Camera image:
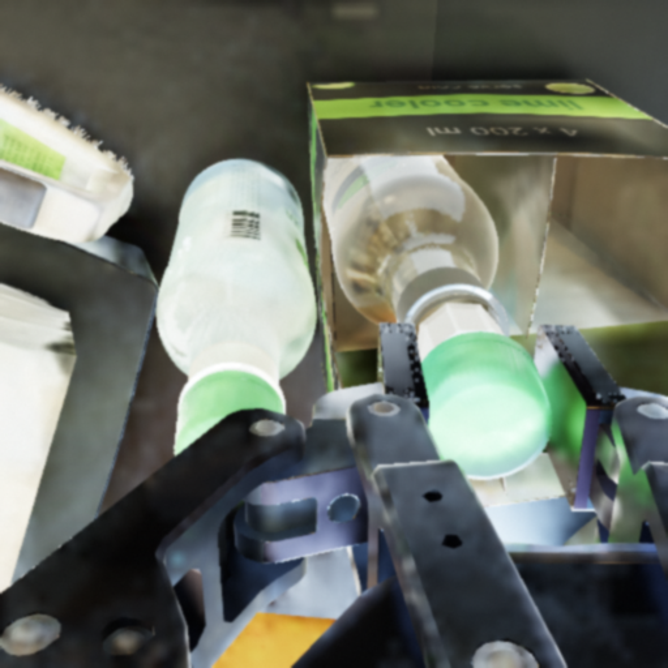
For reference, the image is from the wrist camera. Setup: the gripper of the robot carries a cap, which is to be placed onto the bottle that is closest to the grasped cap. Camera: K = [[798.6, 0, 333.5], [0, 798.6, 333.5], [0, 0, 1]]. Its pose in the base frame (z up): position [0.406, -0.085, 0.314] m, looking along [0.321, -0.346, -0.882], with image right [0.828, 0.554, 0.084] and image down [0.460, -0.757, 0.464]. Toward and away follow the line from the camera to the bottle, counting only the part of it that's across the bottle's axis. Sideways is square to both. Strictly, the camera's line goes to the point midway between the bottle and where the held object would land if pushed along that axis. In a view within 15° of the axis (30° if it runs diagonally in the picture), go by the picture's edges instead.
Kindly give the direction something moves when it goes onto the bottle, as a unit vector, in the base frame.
[0.00, 0.00, -1.00]
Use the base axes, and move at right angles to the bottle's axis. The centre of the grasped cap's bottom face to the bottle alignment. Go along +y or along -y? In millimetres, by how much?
-y, 1.0 mm
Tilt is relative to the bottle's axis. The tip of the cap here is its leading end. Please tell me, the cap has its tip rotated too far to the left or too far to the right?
Too far to the right.
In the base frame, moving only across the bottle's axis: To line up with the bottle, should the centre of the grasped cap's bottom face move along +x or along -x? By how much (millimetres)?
+x, 2.2 mm
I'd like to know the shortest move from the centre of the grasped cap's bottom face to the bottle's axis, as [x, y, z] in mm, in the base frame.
[2.2, -1.0, 0.0]
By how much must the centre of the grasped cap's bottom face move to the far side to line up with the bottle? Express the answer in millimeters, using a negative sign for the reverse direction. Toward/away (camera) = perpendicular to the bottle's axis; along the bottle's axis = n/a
2.4
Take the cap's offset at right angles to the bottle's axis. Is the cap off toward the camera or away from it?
toward
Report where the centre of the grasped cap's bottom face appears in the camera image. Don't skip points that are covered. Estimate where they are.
(475, 384)
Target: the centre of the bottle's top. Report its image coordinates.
(470, 368)
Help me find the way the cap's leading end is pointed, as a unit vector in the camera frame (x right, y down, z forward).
[0.02, -0.49, 0.87]
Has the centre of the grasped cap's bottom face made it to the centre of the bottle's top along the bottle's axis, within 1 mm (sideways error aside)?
No
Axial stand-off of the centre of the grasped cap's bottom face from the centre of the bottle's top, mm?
9.9 mm
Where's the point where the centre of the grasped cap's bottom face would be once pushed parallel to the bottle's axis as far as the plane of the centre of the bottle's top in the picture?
(464, 360)
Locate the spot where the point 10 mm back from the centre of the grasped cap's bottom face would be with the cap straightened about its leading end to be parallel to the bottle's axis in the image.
(487, 410)
